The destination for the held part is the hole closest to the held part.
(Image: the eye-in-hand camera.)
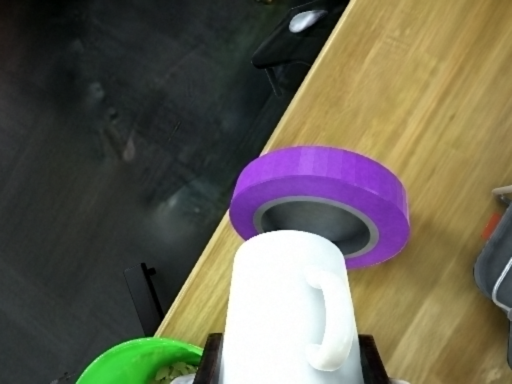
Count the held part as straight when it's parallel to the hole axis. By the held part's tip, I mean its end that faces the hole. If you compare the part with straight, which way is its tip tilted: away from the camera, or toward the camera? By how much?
Away from the camera, 6 degrees

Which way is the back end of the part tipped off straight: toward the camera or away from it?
The back end is tipped toward the camera.

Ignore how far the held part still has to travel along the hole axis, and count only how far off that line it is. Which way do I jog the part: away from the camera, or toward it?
toward

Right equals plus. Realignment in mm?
13 mm

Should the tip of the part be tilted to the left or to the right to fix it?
The tip should be tilted to the right.

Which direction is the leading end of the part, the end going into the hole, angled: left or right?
left

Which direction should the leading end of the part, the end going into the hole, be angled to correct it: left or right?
right
